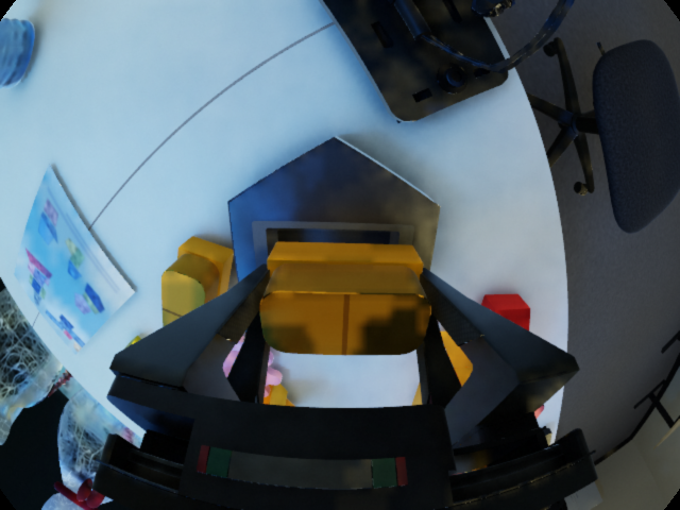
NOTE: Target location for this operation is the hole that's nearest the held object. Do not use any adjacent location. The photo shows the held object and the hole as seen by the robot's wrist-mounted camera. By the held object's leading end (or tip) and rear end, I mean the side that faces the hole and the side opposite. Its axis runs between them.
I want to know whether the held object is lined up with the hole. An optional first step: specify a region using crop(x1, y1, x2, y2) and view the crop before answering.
crop(230, 110, 510, 390)
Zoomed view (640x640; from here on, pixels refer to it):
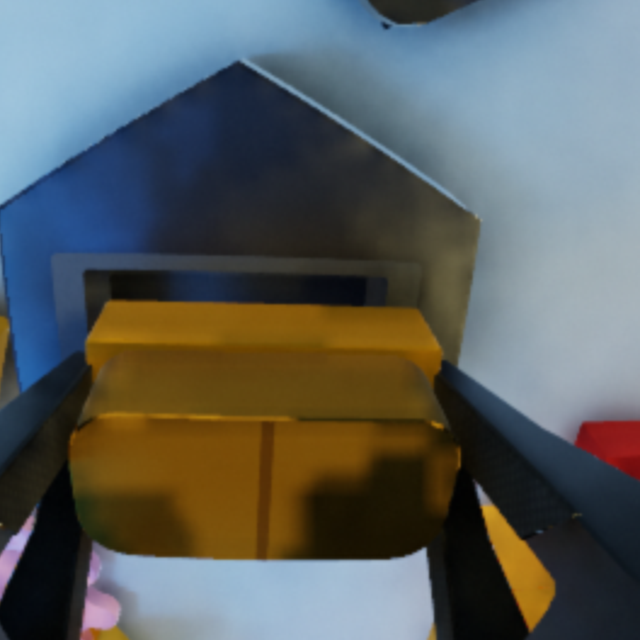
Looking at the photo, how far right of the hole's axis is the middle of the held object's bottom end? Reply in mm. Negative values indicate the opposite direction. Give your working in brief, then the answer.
Leading end at (261, 373), hole at (233, 342)
Gap along the axis ≈ 7.8 mm
Pushed straight in, it lands at (261, 355)
Its miss has a component of 28.3 px right
Scale that way ≈ 4.67 px/mm
Offset = 28.3 / 4.67 = 6.1 mm
Answer: +6.1
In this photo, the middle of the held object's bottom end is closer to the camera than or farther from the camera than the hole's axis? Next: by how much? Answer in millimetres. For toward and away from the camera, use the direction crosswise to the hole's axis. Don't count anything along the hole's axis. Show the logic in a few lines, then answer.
Leading end at (261, 373), hole at (233, 342)
Gap along the axis ≈ 7.8 mm
Pushed straight in, it lands at (261, 355)
Its miss has a component of 11.9 px farther from the camera
Scale that way ≈ 4.19 px/mm
Offset = 11.9 / 4.19 = 2.8 mm
Answer: farther, 2.8 mm
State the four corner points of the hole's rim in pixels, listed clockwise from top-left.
(82, 268), (388, 277), (372, 409), (94, 401)
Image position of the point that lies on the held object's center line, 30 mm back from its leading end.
(263, 460)
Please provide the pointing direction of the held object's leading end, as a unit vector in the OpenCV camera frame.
[0.00, -0.42, 0.91]
